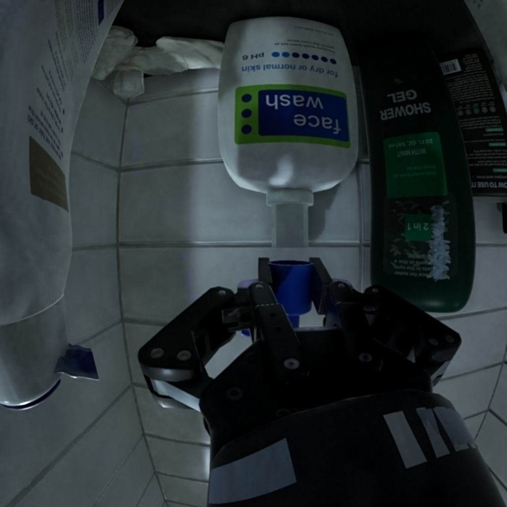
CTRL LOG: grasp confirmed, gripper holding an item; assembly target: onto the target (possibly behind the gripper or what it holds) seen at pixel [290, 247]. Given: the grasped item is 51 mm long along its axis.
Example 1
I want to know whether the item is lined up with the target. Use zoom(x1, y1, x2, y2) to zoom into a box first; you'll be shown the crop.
zoom(260, 230, 390, 360)
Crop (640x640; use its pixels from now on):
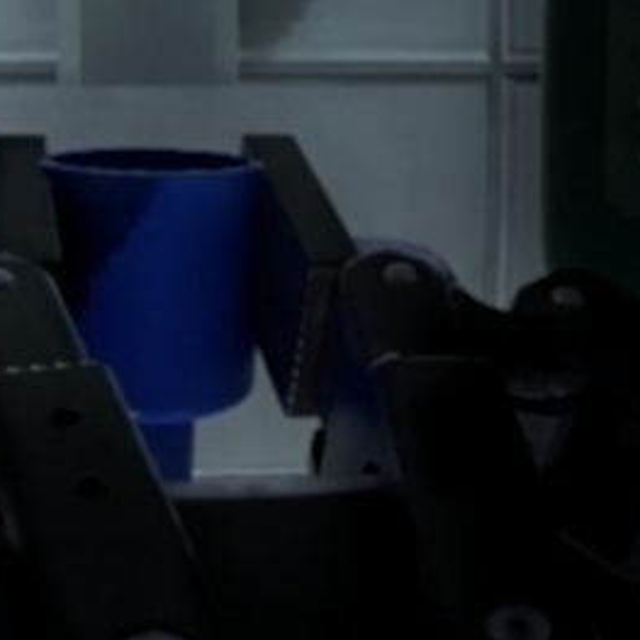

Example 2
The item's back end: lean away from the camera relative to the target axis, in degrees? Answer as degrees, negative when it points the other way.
+2

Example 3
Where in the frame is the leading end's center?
(150, 159)

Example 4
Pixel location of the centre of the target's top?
(148, 83)

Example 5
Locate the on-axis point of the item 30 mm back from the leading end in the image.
(144, 383)

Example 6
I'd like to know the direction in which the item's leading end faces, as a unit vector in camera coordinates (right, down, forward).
[0.00, -1.00, -0.08]

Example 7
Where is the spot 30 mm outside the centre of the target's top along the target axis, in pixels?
(146, 297)

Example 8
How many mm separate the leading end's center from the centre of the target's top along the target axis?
9.4 mm

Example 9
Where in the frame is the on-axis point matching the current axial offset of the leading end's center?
(148, 151)

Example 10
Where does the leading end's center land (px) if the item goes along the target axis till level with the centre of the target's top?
(150, 86)

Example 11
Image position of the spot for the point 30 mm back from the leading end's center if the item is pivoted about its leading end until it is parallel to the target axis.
(147, 385)
